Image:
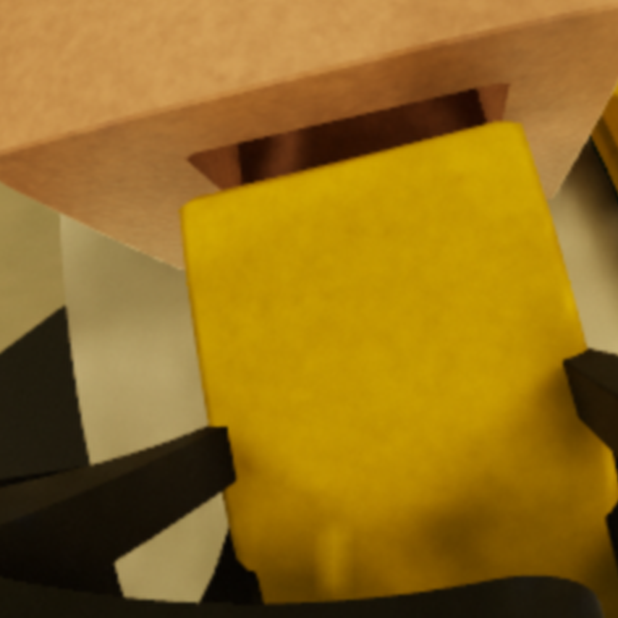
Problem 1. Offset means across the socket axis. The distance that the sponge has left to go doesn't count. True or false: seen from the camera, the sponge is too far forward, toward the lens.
True
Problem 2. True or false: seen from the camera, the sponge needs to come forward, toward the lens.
False
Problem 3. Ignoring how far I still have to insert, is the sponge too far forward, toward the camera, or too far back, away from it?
It's too far forward.
